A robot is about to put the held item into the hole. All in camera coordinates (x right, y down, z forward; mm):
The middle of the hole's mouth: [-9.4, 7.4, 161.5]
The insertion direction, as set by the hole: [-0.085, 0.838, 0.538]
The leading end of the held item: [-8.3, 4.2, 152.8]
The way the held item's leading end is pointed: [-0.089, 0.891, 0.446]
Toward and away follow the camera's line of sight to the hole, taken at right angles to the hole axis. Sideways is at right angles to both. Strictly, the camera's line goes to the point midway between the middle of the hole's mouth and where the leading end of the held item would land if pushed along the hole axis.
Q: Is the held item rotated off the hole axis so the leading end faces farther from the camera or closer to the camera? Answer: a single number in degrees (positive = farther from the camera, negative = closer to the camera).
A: -6
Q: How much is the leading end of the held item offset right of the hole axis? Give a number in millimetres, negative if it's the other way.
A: 0.5
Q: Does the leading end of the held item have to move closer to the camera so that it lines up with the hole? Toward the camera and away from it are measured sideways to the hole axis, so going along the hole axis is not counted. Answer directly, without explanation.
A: no
